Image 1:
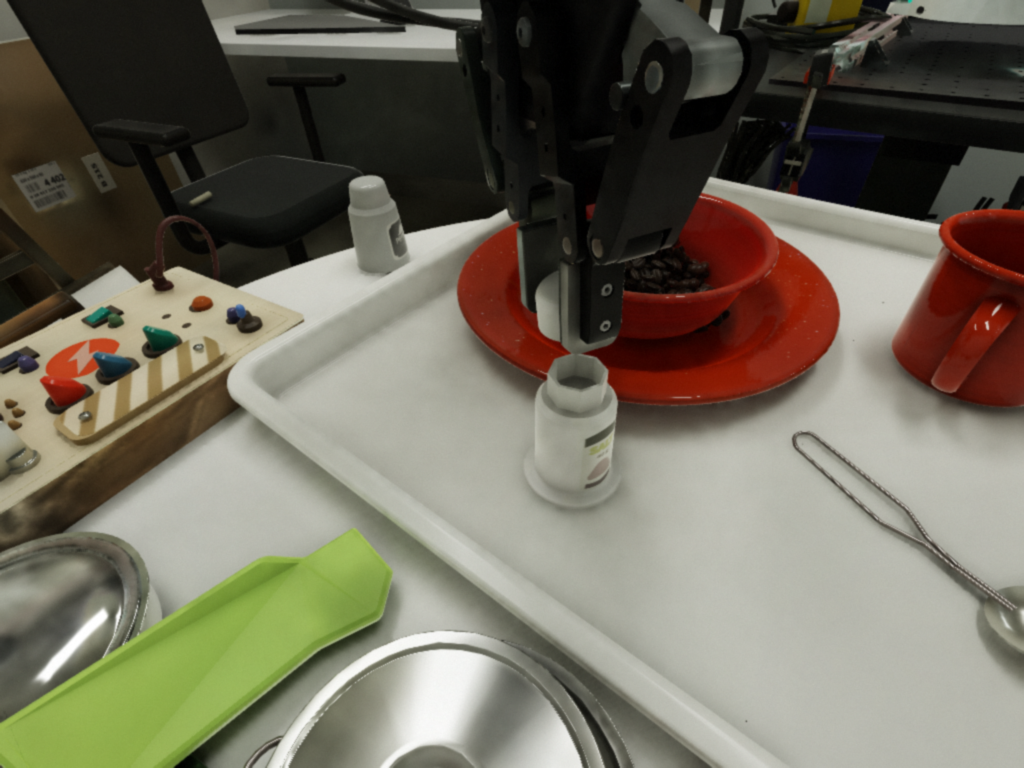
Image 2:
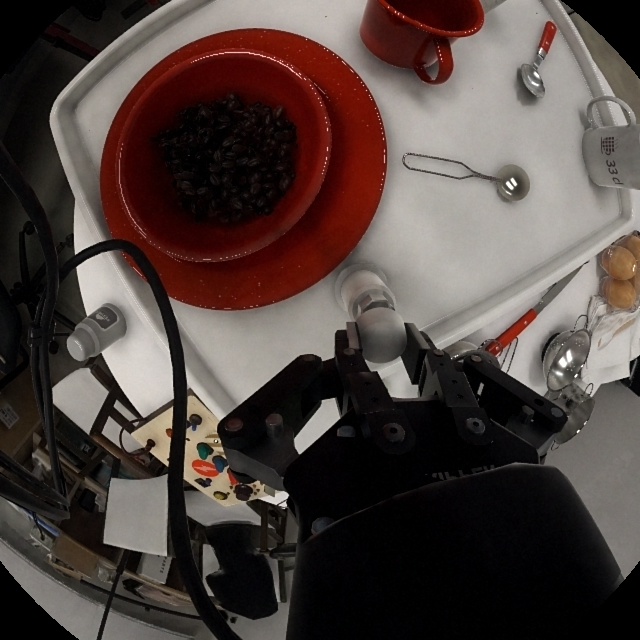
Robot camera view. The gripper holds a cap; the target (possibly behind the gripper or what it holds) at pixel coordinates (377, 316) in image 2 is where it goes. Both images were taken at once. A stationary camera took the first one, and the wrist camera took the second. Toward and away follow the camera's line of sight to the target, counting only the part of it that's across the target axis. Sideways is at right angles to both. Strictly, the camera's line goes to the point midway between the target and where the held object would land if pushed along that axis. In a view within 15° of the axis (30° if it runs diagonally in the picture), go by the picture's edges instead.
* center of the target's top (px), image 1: (578, 371)
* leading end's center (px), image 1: (576, 317)
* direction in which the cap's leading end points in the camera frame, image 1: [0.22, 0.73, 0.65]
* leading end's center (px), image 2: (379, 330)
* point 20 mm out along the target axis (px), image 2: (384, 328)
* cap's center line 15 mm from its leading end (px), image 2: (382, 344)
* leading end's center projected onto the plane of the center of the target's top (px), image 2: (370, 315)
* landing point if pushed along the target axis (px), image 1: (574, 364)

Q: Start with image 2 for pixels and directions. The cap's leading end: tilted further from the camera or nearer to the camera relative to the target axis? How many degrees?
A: nearer, 6°

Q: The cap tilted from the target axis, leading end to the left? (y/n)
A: no

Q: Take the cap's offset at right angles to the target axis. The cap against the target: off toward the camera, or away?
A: toward the camera

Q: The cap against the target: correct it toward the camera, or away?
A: away

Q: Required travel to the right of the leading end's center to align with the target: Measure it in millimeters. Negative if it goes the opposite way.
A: +4

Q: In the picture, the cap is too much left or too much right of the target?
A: Too much left
